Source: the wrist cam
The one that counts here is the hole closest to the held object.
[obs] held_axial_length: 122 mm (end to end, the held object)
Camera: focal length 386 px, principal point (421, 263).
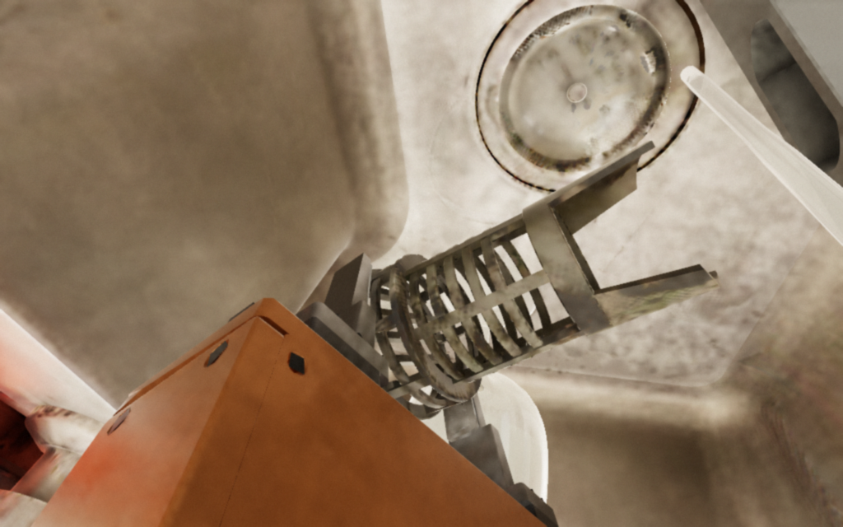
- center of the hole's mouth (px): (790, 98)
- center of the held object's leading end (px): (686, 210)
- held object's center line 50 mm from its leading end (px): (543, 275)
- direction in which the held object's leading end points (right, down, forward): [0.81, -0.44, -0.40]
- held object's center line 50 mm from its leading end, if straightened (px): (543, 264)
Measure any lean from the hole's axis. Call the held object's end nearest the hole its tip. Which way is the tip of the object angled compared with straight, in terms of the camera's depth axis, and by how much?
Away from the camera, 8°
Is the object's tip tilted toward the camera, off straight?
No.
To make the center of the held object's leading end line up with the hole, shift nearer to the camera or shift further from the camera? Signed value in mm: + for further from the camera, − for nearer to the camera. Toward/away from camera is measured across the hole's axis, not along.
+20.4
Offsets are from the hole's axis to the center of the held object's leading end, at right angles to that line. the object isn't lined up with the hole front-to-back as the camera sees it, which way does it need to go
back, away from the camera
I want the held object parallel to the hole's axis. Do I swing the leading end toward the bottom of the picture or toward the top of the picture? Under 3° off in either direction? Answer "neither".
down
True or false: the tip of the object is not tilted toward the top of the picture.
False
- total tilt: 9°
